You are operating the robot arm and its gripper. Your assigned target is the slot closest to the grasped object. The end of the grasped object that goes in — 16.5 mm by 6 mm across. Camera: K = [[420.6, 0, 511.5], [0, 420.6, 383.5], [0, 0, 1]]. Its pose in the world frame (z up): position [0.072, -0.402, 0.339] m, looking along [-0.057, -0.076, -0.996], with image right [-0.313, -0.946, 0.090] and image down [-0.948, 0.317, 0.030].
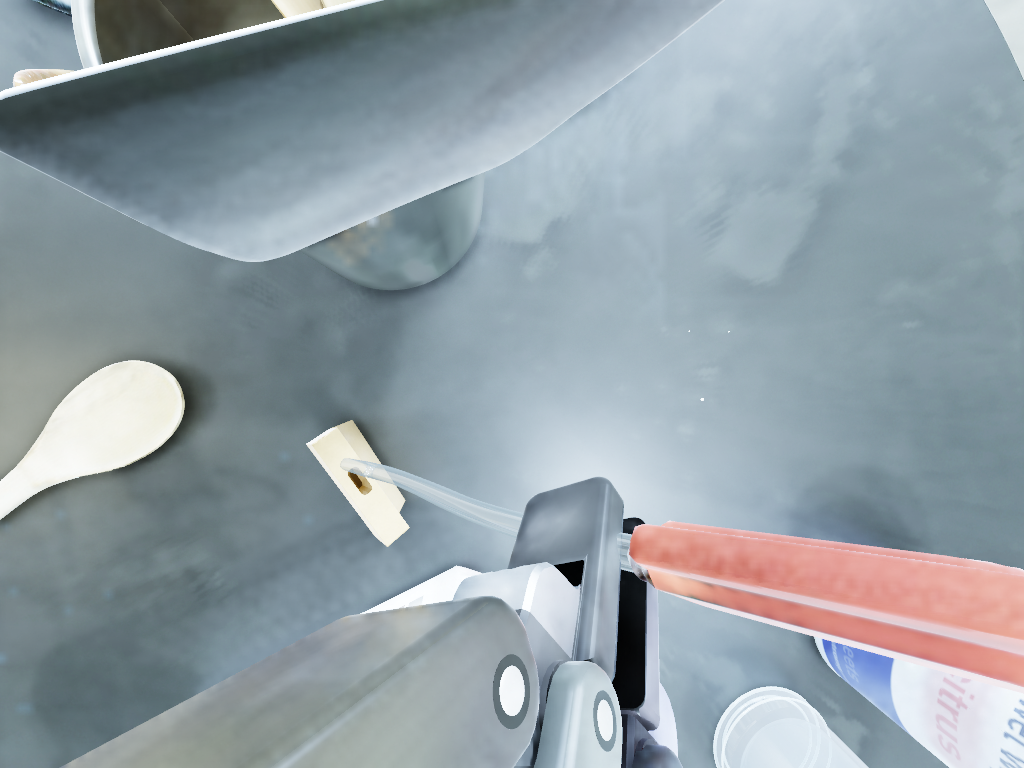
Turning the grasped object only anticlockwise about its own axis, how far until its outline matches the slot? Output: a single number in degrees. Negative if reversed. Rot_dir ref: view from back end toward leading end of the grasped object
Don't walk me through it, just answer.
-33
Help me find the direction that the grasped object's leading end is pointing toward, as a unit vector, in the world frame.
[0.07, 0.56, -0.83]
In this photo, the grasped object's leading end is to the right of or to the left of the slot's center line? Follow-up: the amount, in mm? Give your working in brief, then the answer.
Leading end at (354, 467), slot at (360, 480)
Gap along the axis ≈ 20.2 mm
Pushed straight in, it lands at (347, 465)
Its miss has a component of 13.3 px to the left
Scale that way ≈ 1.91 px/mm
Offset = 13.3 / 1.91 = 7.0 mm
Answer: 7.0 mm left
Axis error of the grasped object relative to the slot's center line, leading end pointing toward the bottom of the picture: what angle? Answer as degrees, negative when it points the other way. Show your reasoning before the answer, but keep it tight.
Leading end at (354, 467)
50 mm back along its center line: (394, 475)
If it were straight, that would be at (377, 473)
The difference has a component of 2.7 px toward the bottom of the picture
At about 2.49 px/mm, that's 2.7 / 2.49 = 1.1 mm
Its back end leans asin(1.1 / 50) = 1° that way, so its leading end points toward the top of the picture
Answer: -1
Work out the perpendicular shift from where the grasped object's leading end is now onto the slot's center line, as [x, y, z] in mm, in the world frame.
[-10.7, -3.0, -1.5]
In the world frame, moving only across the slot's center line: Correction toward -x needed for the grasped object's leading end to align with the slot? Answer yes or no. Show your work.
Move to the right ≈ 7.0 mm, along [-0.36, -0.83, -0.42]
Move toward the bottom of the picture ≈ 8.8 mm, along [-0.93, 0.32, 0.16]
x: 7.0 × -0.36 + 8.8 × -0.93 = -10.7 mm
Answer: Yes
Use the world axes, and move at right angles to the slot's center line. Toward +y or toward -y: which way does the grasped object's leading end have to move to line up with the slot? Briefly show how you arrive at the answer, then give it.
Move to the right ≈ 7.0 mm, along [-0.36, -0.83, -0.42]
Move toward the bottom of the picture ≈ 8.8 mm, along [-0.93, 0.32, 0.16]
y: 7.0 × -0.83 + 8.8 × 0.32 = -3.0 mm
Answer: -y
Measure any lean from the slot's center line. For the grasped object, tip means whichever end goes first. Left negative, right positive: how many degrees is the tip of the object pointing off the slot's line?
-8°
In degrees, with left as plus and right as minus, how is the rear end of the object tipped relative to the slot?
-8°
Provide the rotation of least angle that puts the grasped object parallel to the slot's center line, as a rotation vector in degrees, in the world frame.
[-7, 4, 2]
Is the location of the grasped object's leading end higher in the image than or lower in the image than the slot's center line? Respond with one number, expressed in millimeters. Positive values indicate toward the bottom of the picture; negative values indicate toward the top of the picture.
-8.8
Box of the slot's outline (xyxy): [347, 467, 372, 494]
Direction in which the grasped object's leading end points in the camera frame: [-0.62, 0.08, 0.78]
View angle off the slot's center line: 12 degrees
